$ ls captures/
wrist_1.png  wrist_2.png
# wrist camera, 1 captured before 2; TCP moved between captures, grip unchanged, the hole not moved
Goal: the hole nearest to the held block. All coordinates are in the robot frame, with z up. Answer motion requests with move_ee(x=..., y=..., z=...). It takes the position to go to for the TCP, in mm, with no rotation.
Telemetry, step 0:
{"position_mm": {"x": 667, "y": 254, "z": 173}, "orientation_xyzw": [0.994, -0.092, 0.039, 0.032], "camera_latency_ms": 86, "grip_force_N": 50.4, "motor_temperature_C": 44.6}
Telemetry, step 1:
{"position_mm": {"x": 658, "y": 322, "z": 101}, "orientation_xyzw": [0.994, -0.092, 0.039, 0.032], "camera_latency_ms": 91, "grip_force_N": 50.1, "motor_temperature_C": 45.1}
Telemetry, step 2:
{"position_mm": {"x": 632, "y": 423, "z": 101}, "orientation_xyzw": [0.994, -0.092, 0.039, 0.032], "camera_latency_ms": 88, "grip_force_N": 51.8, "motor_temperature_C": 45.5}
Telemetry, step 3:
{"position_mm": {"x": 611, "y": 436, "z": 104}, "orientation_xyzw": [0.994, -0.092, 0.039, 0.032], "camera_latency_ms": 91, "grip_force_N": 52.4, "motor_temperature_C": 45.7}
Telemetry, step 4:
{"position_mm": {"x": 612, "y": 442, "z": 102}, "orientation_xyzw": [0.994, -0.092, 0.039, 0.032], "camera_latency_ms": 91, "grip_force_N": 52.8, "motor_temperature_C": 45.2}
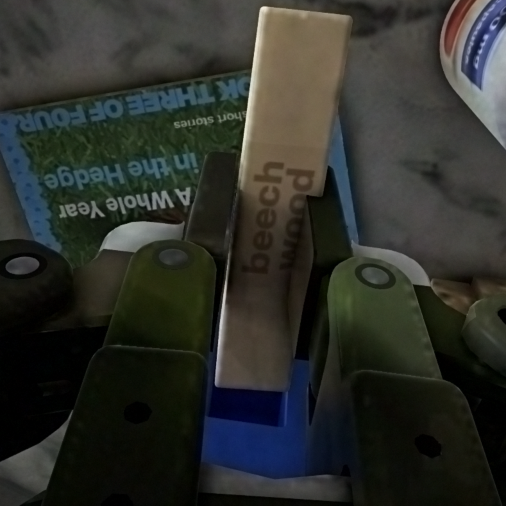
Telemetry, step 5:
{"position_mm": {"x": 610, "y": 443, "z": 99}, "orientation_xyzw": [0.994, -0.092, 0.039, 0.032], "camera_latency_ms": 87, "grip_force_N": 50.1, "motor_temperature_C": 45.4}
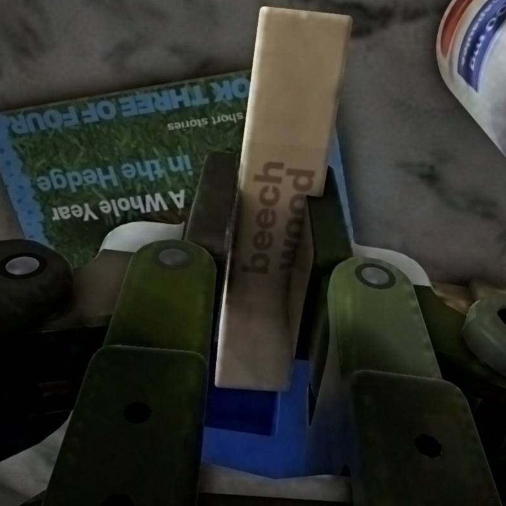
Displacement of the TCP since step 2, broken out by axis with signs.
{"x": -22, "y": 20, "z": -2}

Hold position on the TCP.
move_ee(x=610, y=443, z=99)
